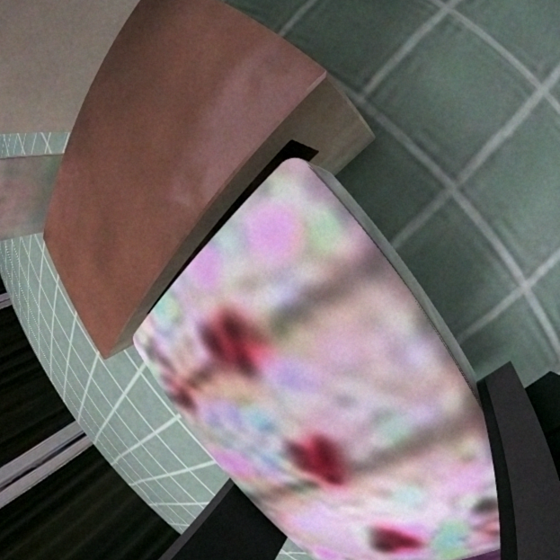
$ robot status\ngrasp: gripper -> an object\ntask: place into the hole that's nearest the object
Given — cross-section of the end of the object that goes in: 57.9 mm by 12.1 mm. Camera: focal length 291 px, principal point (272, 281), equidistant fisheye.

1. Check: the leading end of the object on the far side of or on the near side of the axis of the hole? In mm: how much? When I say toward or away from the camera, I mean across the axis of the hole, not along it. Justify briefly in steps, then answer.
Leading end at (203, 265), hole at (218, 241)
Gap along the axis ≈ 5.6 mm
Pushed straight in, it lands at (187, 243)
Its miss has a component of 16.8 px to the near side
Scale that way ≈ 1.46 px/mm
Offset = 16.8 / 1.46 = 11.5 mm
Answer: Near side, 11.5 mm

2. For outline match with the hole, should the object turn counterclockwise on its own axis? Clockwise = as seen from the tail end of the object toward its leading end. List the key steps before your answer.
Across its leading end, its midline runs from (148, 330) to (304, 157)
Matched to the hole, that would run from (151, 329) to (301, 156)
So it's rolled about 2° clockwise
Answer: Yes

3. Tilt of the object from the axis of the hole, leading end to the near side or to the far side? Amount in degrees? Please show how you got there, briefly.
If it were straight, the object would be seen about 74° from end-on
It's seen about 72° from end-on
Its tail end leans 74 - 72 = 2° to the near side, so its leading end points to the far side
Answer: Far side, 2°
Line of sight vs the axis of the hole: 73°
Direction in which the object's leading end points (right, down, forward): [-0.59, -0.80, 0.14]
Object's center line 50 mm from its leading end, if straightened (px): (352, 453)
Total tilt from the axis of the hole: 3°
